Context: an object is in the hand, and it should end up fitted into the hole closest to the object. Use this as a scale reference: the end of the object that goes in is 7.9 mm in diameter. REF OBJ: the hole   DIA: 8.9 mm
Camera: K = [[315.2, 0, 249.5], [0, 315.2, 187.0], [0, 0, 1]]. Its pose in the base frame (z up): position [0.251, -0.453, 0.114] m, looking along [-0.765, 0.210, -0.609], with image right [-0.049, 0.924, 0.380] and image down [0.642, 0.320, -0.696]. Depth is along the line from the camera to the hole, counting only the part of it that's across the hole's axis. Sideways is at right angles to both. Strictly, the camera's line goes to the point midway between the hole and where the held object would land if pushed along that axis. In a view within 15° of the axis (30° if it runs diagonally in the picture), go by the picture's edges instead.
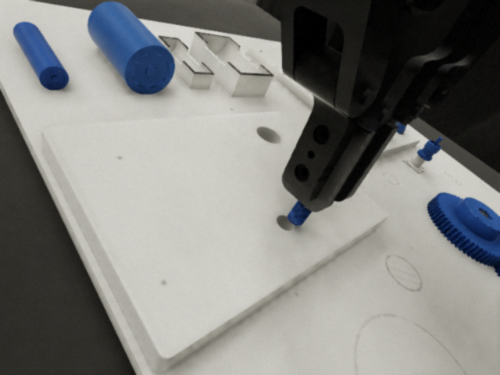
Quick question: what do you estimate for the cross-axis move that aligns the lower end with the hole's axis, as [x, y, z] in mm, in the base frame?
[1.1, -3.5, 0.0]
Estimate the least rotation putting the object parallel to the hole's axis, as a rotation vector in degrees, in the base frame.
[-1, 0, 0]
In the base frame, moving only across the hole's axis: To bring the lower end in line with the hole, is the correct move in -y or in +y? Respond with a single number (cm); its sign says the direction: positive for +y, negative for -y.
-0.35
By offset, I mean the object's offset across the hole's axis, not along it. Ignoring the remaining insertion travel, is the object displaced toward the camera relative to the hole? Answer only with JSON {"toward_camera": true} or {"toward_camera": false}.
{"toward_camera": false}
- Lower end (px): (295, 219)
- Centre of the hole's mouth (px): (285, 222)
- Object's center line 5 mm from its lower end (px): (300, 212)
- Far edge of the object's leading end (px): (298, 215)
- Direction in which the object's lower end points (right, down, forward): [-0.37, 0.70, 0.61]
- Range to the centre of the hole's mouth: 14.7 cm
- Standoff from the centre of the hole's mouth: 0.26 cm
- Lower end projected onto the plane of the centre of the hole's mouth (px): (292, 223)
